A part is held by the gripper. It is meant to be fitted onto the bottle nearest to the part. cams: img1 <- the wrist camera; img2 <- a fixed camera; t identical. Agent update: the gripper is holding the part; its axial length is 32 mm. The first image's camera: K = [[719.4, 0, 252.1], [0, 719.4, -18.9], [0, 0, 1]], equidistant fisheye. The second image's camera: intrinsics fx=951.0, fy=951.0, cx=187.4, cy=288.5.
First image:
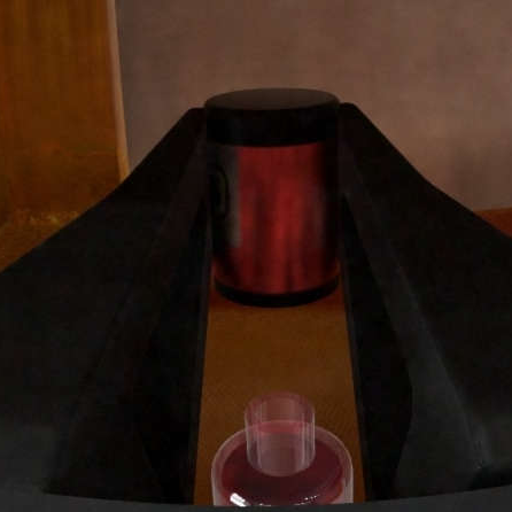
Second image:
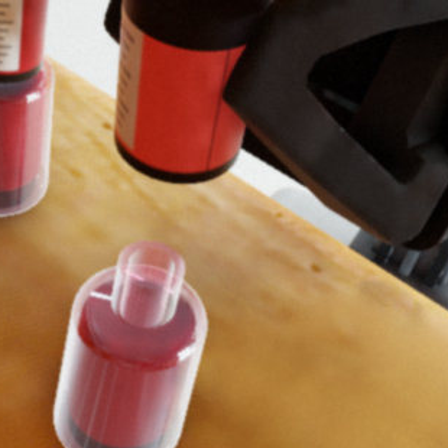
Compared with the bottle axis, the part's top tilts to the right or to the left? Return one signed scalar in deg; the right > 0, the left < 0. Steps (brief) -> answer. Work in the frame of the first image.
Bottom at [276, 280]
30 mm back along its center line: [271, 108]
If it were straight, that would be at [269, 113]
The difference has a component of 2.7 px to the right
At about 6.32 px/mm, that's 2.7 / 6.32 = 0.4 mm
Its top leans asin(0.4 / 30) = 1° that way, so its bottom points to the left
Answer: 1
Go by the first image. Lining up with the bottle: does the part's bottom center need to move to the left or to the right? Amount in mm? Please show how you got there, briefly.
Bottom at [276, 280], bottle at [279, 412]
Gap along the axis ≈ 30.1 mm
Pushed straight on, it lands at [282, 412]
Its miss has a component of 2.7 px to the right
Scale that way ≈ 5.37 px/mm
Offset = 2.7 / 5.37 = 0.5 mm
Answer: left, 0.5 mm
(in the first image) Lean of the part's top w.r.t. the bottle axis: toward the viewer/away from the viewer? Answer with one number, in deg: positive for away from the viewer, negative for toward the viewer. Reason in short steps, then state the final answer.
If it were straight, the part would be seen about 60° from end-on
It's seen about 65° from end-on
Its top leans 65 - 60 = 5° away from the viewer, so its bottom points toward the viewer
Answer: 5
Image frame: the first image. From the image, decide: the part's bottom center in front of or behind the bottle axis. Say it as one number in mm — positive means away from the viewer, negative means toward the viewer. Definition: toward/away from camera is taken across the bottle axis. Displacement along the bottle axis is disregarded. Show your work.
The first image: bottom at [276, 280], bottle at [279, 412]
The second image: bottom at [177, 139], bottle at [151, 264]
Let g be the gap along the axis, d the offset away from the first image's camera, and s the offset to the right in the first image
s ≈ 0.5 mm
In the first image it looks 22.8 mm out along the axis: 0.76 g + 0.65 d = 22.8
In the second image it looks 21.7 mm out along the axis: 0.71 g - 0.62 d + 0.34 s = 21.7
Solving: g = 30.2 mm, d = -0.2 mm
Answer: -0.2
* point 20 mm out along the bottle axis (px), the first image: [275, 327]
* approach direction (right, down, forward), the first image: [0.05, 0.99, 0.10]
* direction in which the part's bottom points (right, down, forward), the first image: [0.03, 1.00, 0.01]
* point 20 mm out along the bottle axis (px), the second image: [169, 186]
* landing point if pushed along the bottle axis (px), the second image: [150, 262]
